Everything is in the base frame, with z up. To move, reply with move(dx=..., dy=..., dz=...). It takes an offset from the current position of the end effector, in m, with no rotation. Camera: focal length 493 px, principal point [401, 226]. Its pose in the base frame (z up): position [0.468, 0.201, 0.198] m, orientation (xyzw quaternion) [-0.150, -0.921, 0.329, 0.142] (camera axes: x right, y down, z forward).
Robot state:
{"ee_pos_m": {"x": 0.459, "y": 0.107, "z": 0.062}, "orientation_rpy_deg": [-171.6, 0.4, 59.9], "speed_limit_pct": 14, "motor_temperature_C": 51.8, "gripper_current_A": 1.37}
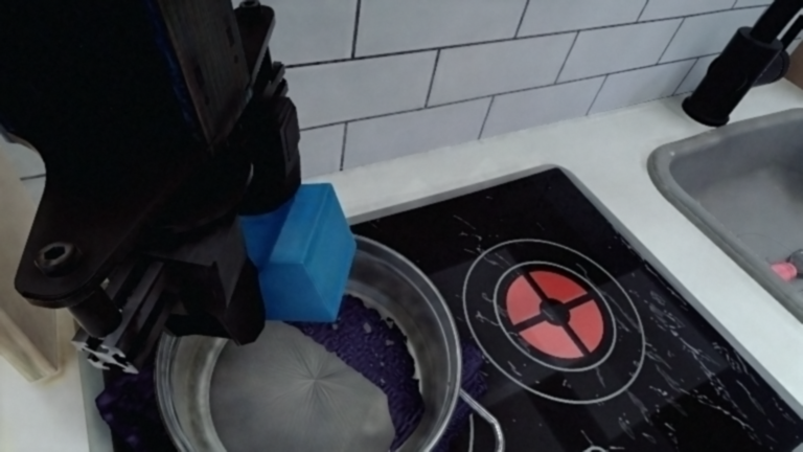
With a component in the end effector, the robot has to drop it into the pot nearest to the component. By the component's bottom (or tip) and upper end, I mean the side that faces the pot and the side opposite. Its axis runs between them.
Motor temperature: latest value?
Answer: 51.8 C
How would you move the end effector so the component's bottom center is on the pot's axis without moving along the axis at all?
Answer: move(dx=-0.015, dy=0.019, dz=0.000)
